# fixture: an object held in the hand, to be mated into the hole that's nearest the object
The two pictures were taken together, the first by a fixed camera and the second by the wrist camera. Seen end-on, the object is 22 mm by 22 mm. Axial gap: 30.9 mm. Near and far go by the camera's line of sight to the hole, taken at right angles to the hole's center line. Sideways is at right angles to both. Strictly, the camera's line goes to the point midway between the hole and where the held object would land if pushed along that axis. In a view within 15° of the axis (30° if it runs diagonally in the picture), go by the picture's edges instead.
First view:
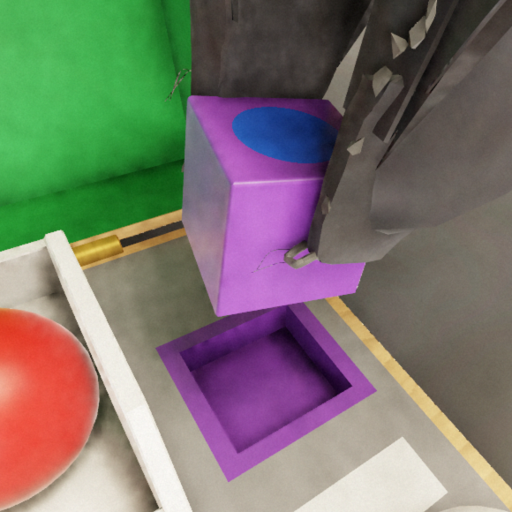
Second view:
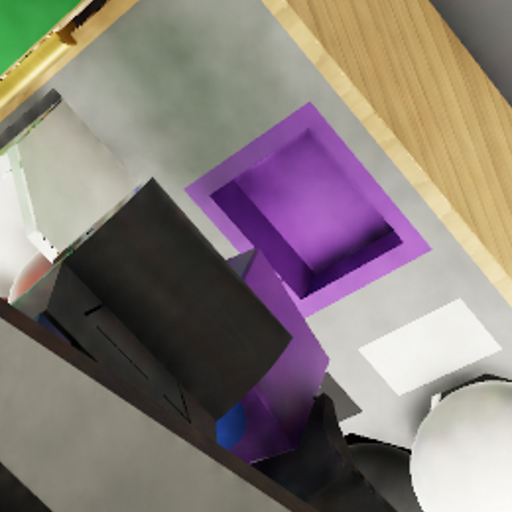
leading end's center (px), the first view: (266, 257)
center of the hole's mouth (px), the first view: (265, 369)
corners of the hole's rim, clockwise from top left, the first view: (179, 350), (287, 303), (353, 388), (236, 454)
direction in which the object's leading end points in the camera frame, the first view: [-0.23, 0.76, 0.60]
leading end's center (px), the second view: (236, 326)
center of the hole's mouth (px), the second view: (305, 218)
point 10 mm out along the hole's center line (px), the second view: (284, 251)
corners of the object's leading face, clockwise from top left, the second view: (141, 292), (259, 244), (332, 360), (216, 400)
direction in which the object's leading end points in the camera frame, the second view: [0.25, -0.57, 0.79]
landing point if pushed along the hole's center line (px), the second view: (306, 219)
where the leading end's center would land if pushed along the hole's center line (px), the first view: (267, 369)
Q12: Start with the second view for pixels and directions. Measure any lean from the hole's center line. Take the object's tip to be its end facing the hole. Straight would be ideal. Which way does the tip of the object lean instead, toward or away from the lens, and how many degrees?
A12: Away from the lens, 7°
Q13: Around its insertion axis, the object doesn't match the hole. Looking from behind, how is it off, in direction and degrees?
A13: Clockwise by 10°
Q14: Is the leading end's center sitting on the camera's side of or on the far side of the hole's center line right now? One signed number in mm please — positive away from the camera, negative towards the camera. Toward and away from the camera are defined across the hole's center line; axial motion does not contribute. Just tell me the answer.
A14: 0
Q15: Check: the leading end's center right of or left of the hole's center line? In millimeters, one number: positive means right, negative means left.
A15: 0
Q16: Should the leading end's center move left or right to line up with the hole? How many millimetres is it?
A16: 0 mm
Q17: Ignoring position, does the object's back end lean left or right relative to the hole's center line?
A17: right
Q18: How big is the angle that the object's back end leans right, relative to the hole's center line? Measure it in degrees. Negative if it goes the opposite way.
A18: 4
